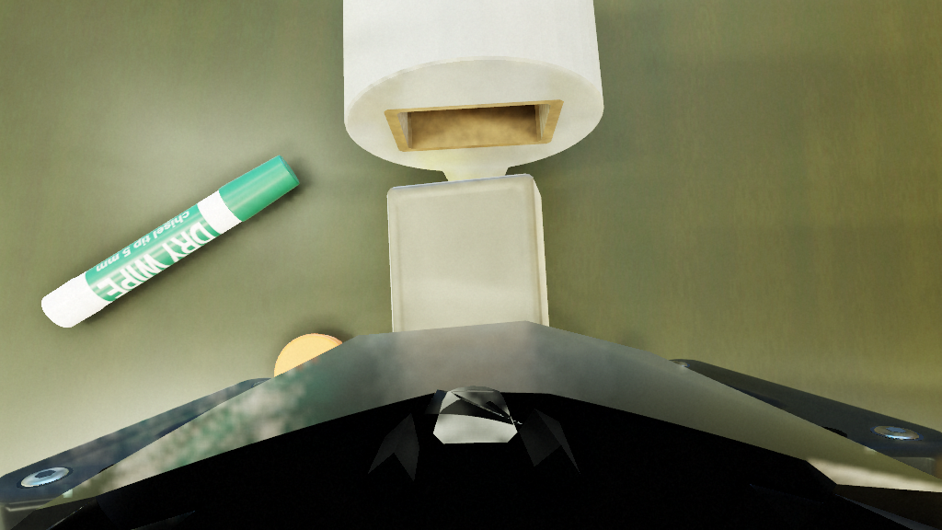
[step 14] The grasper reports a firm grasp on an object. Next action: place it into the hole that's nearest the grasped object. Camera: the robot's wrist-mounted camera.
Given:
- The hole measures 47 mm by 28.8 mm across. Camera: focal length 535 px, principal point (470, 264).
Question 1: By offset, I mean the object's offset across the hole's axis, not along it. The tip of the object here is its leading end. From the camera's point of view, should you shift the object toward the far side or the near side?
The near side

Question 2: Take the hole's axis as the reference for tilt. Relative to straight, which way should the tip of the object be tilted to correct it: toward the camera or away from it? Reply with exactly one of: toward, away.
away

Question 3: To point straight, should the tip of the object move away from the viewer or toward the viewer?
away

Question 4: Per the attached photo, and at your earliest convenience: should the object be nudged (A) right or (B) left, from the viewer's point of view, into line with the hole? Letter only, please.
A
